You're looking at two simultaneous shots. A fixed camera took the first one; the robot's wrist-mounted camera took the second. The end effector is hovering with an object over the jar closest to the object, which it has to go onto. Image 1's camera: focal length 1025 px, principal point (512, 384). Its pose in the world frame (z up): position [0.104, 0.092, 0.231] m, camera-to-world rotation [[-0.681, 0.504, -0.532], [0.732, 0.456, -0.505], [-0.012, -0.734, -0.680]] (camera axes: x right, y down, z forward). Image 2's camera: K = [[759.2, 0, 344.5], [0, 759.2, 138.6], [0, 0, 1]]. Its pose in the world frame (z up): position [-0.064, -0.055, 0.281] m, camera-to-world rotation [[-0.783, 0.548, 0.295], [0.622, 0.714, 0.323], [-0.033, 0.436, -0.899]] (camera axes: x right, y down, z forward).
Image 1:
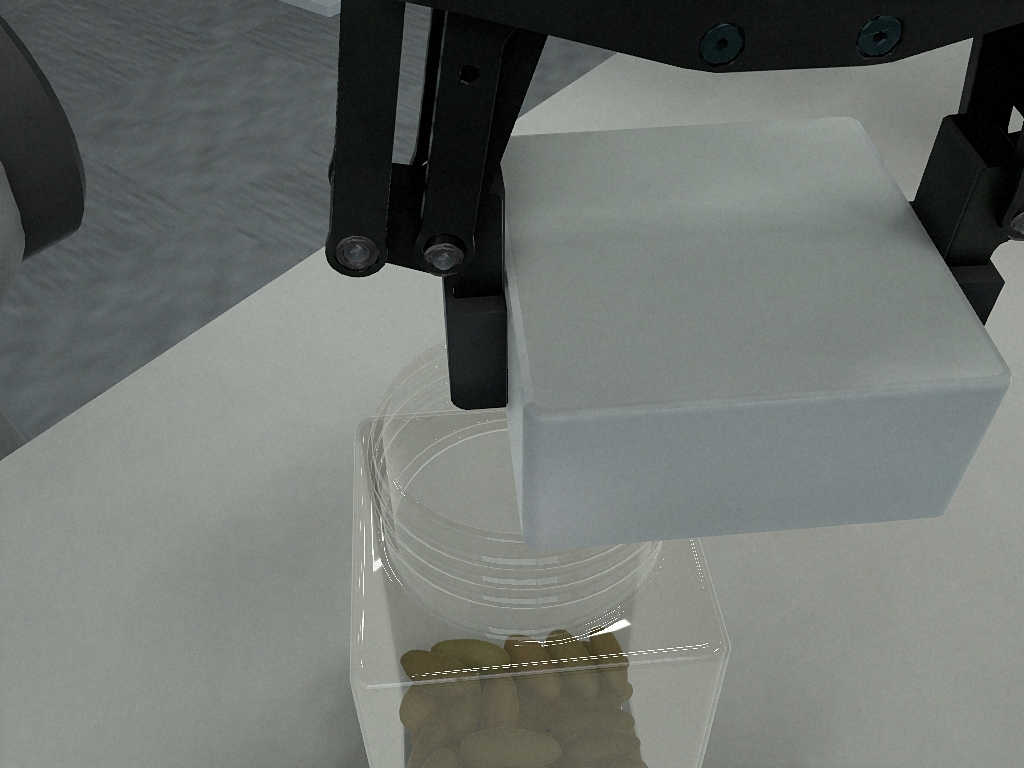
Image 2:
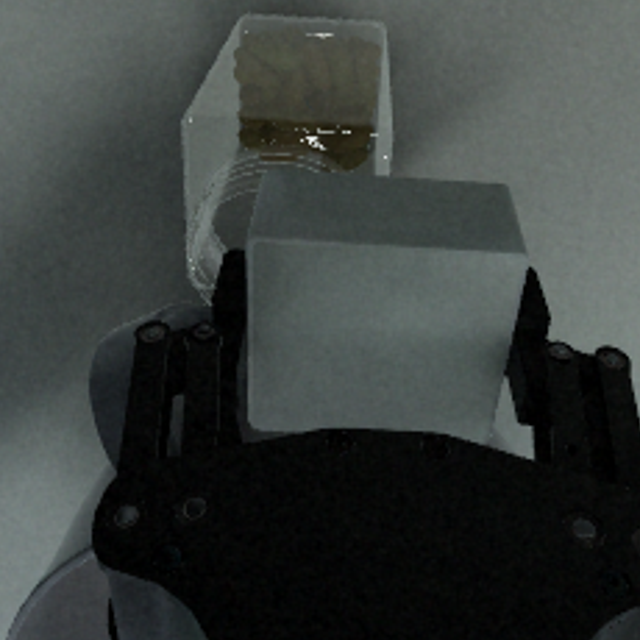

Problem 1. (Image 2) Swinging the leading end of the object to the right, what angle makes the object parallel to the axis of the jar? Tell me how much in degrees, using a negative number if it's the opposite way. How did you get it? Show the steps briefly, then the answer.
Leading end at (377, 273)
20 mm back along its center line: (378, 331)
If it were straight, that would be at (378, 326)
The difference has a component of 0.4 px to the right
At about 4.47 px/mm, that's 0.4 / 4.47 = 0.1 mm
Its back end leans asin(0.1 / 20) = 0° that way
Final answer: 0
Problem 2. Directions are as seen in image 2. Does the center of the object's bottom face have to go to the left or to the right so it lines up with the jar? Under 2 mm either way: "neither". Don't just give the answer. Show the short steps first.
Leading end at (377, 273), jar at (275, 262)
Gap along the axis ≈ 4.4 mm
Pushed straight on, it lands at (377, 263)
Its miss has a component of 102.0 px to the right
Scale that way ≈ 3.96 px/mm
Offset = 102.0 / 3.96 = 25.8 mm
Final answer: left
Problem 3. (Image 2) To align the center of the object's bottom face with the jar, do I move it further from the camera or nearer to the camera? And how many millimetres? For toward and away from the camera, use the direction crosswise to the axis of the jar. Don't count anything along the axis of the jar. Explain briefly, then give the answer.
Image 2: leading end at (377, 273), jar at (275, 262)
Image 1: leading end at (693, 378), jar at (523, 420)
Let g be the gap along the axis, d the offset away from image 2's camera, and s the offset to the right in image 2
s ≈ 25.8 mm
In image 2 it looks -2.0 mm out along the axis: 0.58 g + 0.81 d - 0.09 s = -2.0
In image 1 it looks 6.2 mm out along the axis: 0.71 g - 0.7 d + 0.05 s = 6.2
Solving: g = 4.3 mm, d = -2.7 mm
Final answer: 2.7 mm further
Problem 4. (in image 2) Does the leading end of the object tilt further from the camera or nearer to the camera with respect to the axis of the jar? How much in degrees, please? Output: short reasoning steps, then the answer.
Leading end at (377, 273)
20 mm back along its center line: (378, 331)
If it were straight, that would be at (378, 326)
The difference has a component of 4.5 px further from the camera
At about 3.55 px/mm, that's 4.5 / 3.55 = 1.3 mm
Its back end leans asin(1.3 / 20) = 4° that way, so its leading end points nearer to the camera
Final answer: 4° nearer
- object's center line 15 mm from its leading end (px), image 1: (707, 303)
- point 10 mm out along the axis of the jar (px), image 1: (523, 371)
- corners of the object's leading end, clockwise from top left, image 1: (487, 268), (821, 246), (953, 517), (523, 554)
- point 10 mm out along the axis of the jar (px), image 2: (270, 286)
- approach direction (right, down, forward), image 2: [0.03, -0.44, 0.90]
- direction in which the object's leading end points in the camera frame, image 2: [0.03, -0.49, 0.87]
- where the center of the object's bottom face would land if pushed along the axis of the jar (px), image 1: (690, 399)
